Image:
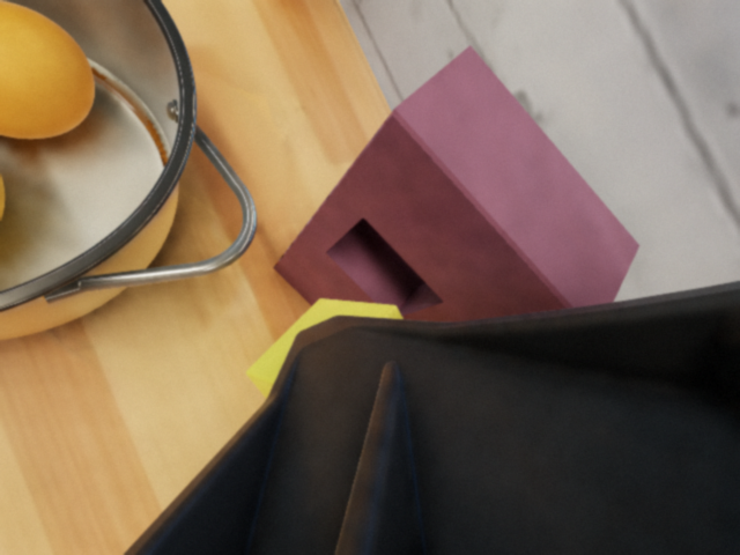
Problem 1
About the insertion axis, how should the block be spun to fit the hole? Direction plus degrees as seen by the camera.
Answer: CCW 24°

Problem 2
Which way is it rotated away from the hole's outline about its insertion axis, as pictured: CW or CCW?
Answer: CW

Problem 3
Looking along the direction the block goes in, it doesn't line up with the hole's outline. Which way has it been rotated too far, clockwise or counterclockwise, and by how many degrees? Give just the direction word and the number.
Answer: clockwise 24

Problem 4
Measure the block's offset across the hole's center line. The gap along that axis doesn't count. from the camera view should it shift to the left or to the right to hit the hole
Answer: to the left

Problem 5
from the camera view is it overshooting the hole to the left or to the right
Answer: to the right

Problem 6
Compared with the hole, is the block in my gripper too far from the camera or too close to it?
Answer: It's too close to the camera.

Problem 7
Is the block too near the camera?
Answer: Yes

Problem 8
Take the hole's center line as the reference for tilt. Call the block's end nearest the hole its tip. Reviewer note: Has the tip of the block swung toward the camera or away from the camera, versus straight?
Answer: The tip has swung 6° away from the camera.

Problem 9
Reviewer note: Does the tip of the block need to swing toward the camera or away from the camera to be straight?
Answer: The tip needs to swing 6° toward the camera.
